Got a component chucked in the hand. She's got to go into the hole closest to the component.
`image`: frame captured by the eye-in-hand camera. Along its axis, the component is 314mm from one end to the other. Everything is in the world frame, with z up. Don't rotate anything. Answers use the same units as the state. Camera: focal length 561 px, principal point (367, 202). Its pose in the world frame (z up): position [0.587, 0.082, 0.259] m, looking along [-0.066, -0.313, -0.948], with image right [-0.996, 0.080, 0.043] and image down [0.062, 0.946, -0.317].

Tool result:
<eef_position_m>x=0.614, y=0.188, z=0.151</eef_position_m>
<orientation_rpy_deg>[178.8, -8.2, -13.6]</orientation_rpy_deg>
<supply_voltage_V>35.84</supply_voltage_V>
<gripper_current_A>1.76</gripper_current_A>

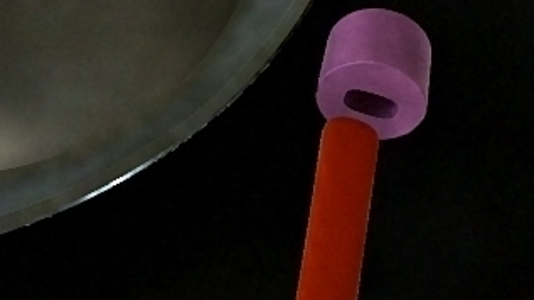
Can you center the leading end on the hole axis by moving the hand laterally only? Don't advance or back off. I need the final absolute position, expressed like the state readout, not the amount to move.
x=0.610, y=0.191, z=0.144
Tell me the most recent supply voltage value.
35.84 V
